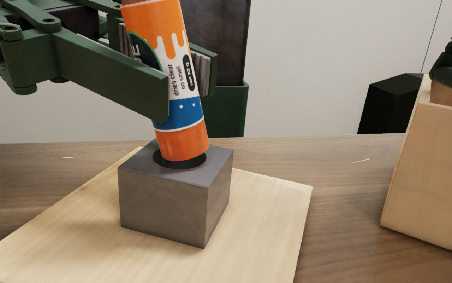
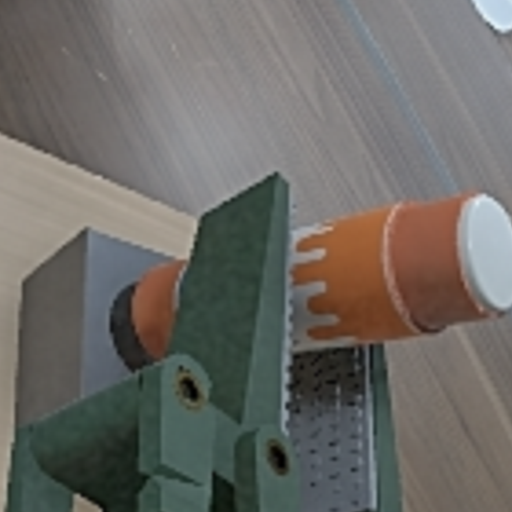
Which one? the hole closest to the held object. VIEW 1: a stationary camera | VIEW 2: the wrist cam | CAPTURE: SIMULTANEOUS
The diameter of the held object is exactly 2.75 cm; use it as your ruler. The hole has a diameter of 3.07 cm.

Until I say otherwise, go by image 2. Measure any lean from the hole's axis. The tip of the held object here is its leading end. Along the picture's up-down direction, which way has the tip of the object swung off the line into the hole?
Upward
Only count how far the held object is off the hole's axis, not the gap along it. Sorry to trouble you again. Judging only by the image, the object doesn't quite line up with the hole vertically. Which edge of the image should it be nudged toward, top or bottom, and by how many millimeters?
Bottom, 2.6 mm
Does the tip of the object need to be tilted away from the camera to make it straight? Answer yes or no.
no
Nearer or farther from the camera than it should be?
farther
